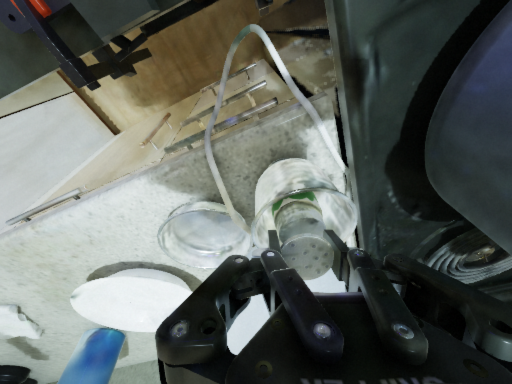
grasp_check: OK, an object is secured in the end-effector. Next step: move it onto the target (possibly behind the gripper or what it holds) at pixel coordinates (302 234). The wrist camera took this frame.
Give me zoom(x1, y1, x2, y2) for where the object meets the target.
zoom(250, 160, 370, 280)
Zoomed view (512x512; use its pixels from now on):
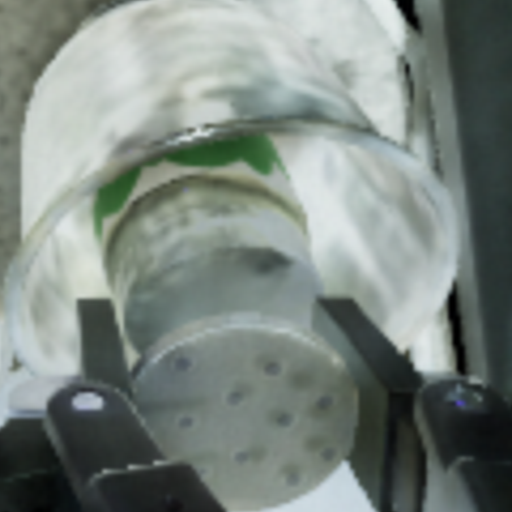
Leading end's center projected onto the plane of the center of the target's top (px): (197,280)
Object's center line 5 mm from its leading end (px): (239,427)
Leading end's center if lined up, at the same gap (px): (263,443)
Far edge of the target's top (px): (241,375)
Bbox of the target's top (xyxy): [125, 247, 326, 379]
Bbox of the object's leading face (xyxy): [117, 309, 352, 494]
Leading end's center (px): (233,407)
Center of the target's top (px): (225,318)

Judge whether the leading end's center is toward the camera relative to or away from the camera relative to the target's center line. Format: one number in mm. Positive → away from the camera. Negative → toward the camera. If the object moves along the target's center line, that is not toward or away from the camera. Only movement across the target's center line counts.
-13.2

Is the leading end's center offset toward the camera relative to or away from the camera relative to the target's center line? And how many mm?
Toward, 13.2 mm

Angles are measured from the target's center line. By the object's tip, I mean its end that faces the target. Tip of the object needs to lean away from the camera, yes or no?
No

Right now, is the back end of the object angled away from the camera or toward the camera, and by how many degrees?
Toward the camera, 16 degrees
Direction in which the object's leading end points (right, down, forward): [0.03, -0.39, 0.92]
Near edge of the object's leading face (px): (205,314)
